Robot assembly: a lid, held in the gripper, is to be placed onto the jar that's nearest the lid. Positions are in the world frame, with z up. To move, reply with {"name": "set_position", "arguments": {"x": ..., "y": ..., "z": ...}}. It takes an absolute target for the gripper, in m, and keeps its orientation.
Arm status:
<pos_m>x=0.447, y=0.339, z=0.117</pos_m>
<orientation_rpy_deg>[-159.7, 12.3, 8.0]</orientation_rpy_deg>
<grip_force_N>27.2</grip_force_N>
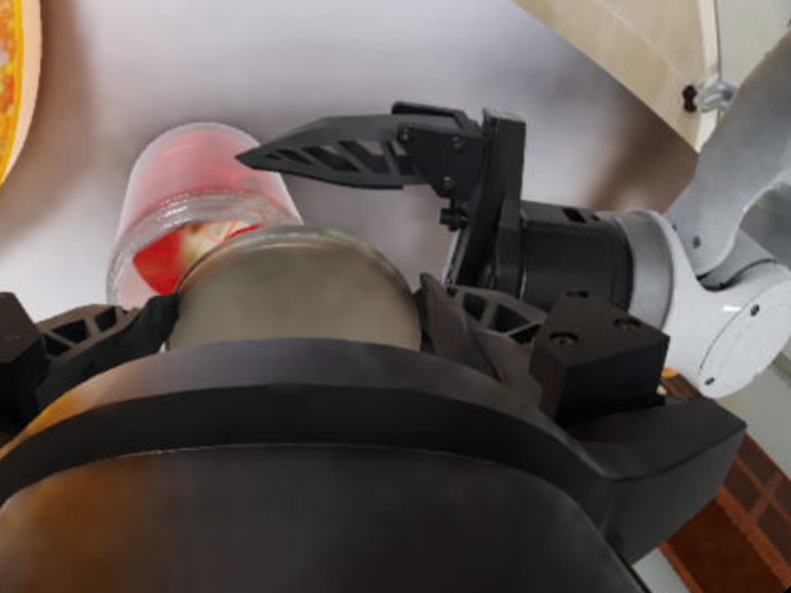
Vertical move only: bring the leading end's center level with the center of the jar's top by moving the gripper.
{"name": "set_position", "arguments": {"x": 0.447, "y": 0.339, "z": 0.098}}
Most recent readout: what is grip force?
27.2 N
